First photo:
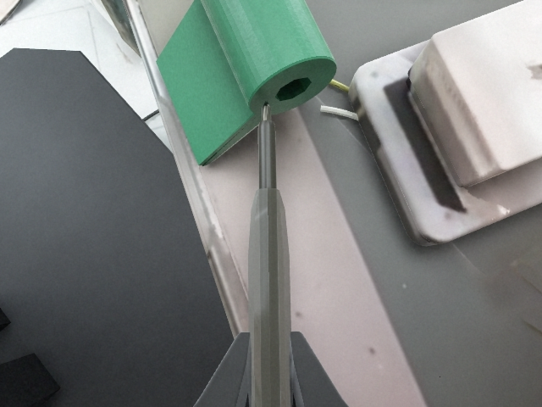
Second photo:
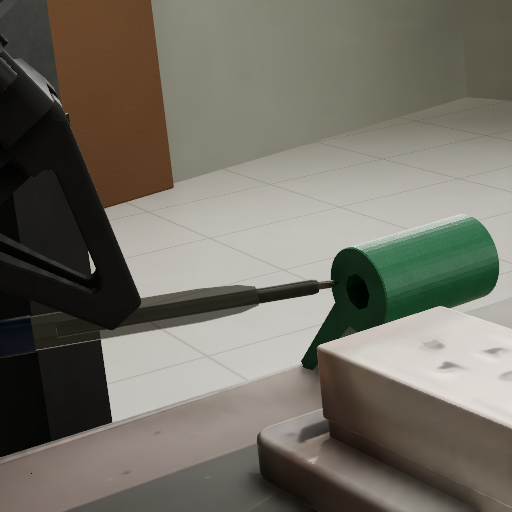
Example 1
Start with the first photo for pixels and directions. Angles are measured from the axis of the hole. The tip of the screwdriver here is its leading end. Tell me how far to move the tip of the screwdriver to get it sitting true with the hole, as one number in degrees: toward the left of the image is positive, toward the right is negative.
21.9°
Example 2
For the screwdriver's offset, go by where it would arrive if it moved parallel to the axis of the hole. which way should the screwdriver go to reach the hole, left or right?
right
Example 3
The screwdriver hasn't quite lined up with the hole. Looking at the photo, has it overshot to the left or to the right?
It has overshot to the left.
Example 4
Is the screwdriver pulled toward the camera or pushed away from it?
pulled
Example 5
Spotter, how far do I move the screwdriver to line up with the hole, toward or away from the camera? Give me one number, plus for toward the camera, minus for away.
-3.7 mm
